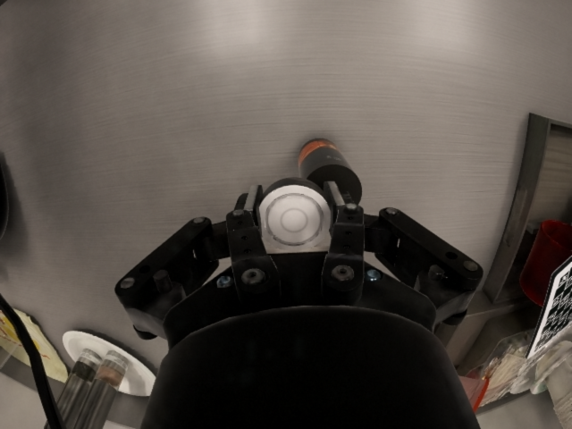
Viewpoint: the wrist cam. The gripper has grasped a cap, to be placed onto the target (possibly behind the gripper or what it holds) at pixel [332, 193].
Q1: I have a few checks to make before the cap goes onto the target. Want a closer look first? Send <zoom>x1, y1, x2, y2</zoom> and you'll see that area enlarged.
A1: <zoom>160, 90, 370, 300</zoom>
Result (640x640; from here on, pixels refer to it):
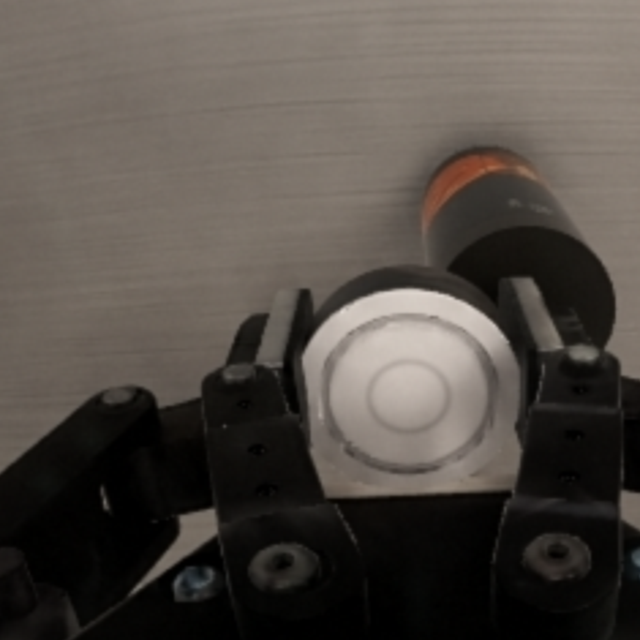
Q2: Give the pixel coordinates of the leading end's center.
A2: (408, 365)
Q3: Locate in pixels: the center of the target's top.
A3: (524, 316)
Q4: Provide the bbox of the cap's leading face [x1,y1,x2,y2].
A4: [301, 264, 514, 456]
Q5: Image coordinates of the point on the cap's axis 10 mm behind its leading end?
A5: (408, 390)
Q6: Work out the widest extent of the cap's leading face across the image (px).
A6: 212
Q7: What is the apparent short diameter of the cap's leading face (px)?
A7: 190
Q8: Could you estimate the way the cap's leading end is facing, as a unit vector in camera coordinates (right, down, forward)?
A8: [0.02, -0.46, 0.89]
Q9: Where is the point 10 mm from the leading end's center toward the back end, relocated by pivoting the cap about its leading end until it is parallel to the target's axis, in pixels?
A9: (408, 390)
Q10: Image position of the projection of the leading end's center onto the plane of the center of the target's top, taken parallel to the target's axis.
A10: (406, 318)
